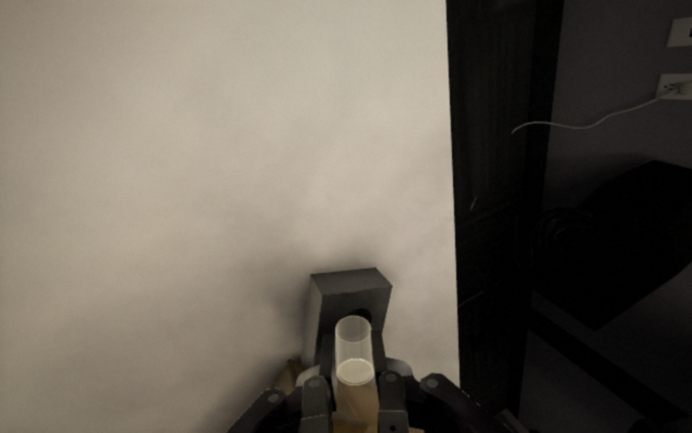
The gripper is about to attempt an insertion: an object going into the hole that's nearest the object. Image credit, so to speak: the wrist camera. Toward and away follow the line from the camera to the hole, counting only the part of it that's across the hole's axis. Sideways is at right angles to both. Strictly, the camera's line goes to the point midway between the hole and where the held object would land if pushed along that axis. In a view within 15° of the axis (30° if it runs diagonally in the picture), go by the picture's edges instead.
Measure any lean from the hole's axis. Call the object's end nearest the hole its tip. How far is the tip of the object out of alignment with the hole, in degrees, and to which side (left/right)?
20 degrees, right

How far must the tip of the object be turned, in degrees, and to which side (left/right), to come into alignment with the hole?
20 degrees, left

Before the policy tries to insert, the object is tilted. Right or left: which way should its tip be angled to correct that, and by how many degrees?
Left, 20 degrees

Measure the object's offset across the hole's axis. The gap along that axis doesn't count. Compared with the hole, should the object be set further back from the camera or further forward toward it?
Further back

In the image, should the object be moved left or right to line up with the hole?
Right
